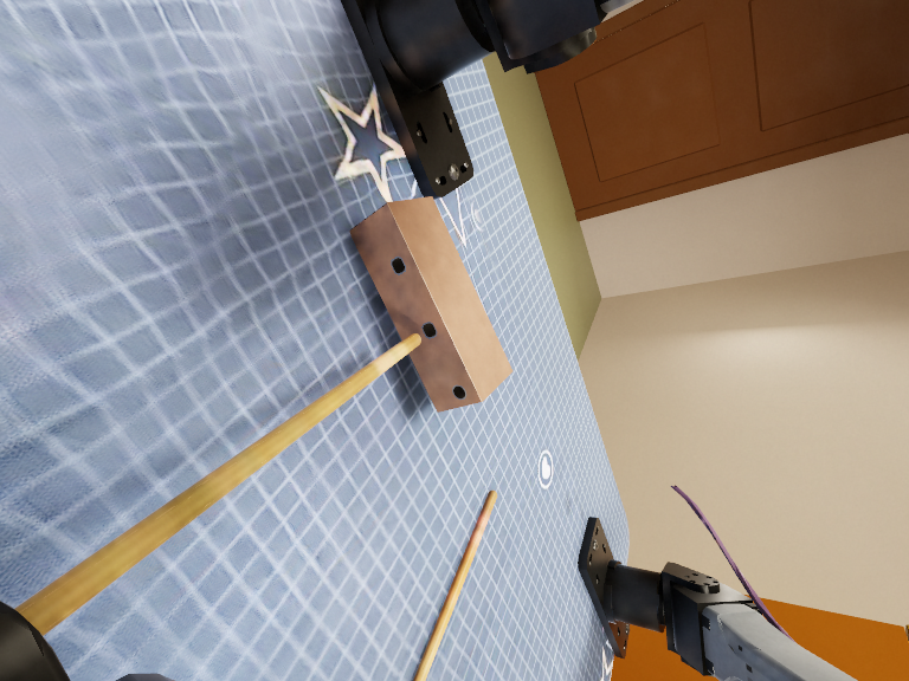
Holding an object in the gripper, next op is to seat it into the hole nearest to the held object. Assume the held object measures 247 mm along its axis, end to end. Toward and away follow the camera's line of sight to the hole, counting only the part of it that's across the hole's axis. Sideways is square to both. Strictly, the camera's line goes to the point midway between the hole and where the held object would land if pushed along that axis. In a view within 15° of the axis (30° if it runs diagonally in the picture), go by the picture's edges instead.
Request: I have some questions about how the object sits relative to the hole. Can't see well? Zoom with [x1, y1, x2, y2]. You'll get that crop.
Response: [330, 290, 450, 410]
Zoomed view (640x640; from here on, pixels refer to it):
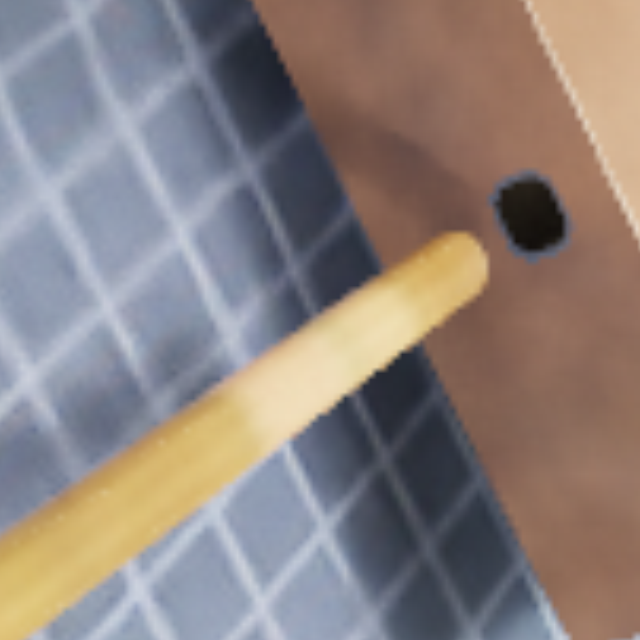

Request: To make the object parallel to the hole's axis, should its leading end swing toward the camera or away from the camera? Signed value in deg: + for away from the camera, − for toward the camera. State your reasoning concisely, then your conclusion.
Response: If it were straight, the object would be seen about 42° from end-on
It's seen about 26° from end-on
Its back end leans 42 - 26 = 16° toward the camera, so its leading end points away from the camera
Answer: -16

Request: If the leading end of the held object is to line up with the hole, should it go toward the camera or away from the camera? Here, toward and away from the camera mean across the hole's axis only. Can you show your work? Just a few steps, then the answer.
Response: Leading end at (462, 259), hole at (531, 215)
Gap along the axis ≈ 10.6 mm
Pushed straight in, it lands at (520, 226)
Its miss has a component of 14.6 px away from the camera
Scale that way ≈ 7.15 px/mm
Offset = 14.6 / 7.15 = 2.0 mm
Answer: Toward

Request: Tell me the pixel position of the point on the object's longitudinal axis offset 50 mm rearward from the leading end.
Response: (246, 416)

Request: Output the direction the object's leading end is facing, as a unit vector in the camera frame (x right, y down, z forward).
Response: [0.27, -0.26, 0.93]

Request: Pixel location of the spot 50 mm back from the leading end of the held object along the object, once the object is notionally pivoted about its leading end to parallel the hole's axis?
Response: (120, 456)

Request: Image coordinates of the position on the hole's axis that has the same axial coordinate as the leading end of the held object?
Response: (473, 248)

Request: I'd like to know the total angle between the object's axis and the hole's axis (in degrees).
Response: 17 degrees
